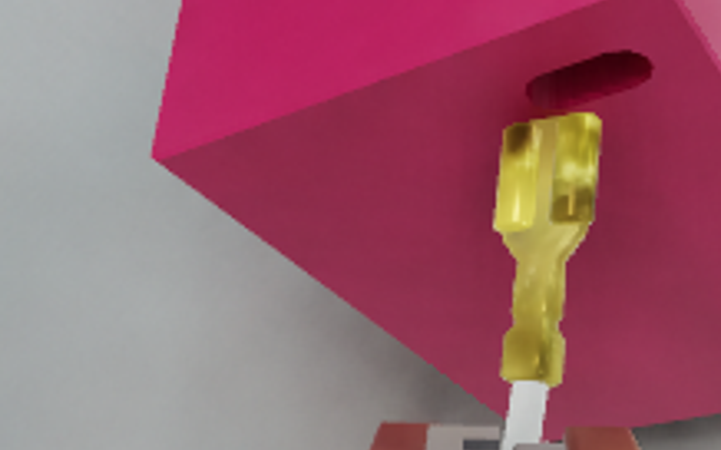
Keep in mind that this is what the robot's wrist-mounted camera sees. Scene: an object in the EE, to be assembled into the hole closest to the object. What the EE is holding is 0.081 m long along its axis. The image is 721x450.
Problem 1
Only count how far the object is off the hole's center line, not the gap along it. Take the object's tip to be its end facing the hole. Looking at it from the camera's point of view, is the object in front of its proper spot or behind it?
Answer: behind

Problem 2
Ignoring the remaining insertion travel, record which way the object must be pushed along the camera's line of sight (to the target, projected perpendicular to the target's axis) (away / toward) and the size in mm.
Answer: Toward, 3.3 mm

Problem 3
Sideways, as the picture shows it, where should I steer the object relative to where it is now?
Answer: Further right

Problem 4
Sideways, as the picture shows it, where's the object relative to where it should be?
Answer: Too far left

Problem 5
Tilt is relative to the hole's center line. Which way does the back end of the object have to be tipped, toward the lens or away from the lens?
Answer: Toward the lens

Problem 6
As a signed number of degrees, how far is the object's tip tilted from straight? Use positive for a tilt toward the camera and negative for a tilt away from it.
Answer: +12°
